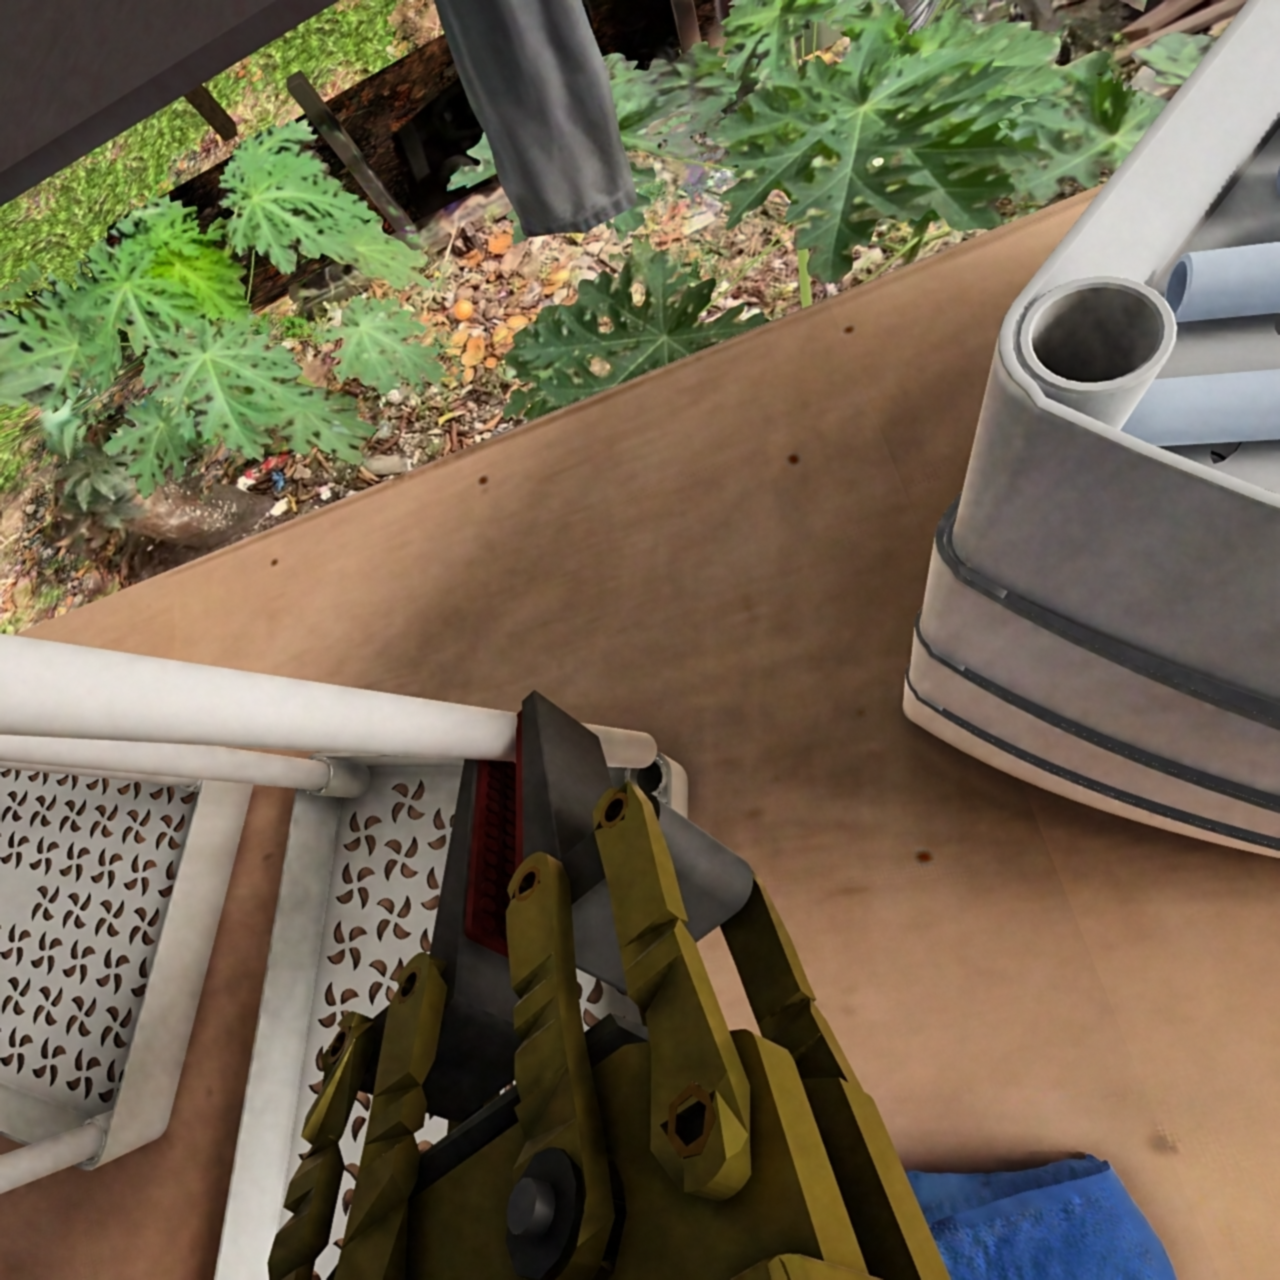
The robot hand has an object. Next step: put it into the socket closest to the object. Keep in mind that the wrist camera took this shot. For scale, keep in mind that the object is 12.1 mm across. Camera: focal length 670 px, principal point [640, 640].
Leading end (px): [641, 750]
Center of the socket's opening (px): [645, 776]
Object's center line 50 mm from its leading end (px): [561, 741]
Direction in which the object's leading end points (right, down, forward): [0.46, 0.19, 0.87]
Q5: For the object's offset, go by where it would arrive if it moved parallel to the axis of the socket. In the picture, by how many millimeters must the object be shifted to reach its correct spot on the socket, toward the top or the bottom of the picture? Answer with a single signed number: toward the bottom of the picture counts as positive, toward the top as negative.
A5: +8.2 mm
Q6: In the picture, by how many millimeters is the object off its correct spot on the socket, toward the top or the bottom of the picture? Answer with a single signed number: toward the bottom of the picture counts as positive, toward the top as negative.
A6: -8.2 mm
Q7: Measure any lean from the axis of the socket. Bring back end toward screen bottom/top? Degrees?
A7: Toward screen top, 7°
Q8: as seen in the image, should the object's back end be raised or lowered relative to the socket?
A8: it should be raised.
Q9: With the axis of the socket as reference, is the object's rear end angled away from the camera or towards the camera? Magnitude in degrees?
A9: Away, 8°
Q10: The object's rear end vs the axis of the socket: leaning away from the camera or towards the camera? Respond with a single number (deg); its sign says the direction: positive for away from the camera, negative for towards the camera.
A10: 8
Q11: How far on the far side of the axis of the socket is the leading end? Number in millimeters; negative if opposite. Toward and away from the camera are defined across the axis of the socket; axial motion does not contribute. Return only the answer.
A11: -0.2
